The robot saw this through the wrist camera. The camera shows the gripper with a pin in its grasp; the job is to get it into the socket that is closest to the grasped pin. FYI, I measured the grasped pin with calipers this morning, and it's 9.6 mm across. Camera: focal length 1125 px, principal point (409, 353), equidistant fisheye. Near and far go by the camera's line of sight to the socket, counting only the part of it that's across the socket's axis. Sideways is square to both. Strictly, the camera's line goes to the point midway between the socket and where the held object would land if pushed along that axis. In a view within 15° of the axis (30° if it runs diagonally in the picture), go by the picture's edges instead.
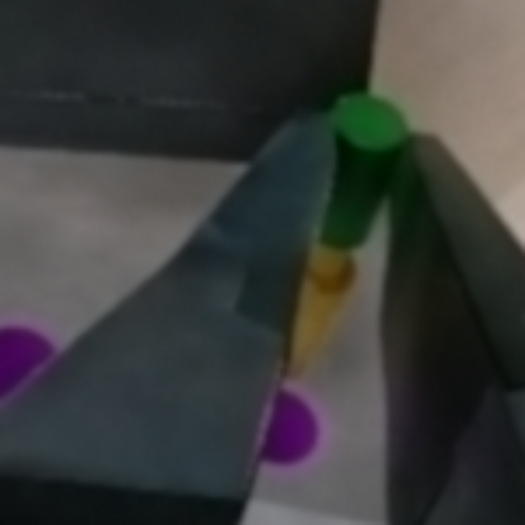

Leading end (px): (290, 374)
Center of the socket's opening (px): (276, 425)
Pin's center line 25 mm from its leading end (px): (321, 277)
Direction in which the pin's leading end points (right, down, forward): [-0.25, 0.56, 0.79]
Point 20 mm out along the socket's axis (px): (314, 357)

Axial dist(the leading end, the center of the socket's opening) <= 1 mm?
Yes
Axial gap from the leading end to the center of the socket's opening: 0.8 mm
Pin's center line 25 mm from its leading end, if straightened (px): (340, 283)
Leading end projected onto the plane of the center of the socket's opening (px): (289, 377)

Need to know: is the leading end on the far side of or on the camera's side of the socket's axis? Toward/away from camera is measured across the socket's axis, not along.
Far side

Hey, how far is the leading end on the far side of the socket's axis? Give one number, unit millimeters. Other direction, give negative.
9.1

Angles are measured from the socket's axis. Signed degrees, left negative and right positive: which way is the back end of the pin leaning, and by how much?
-6°
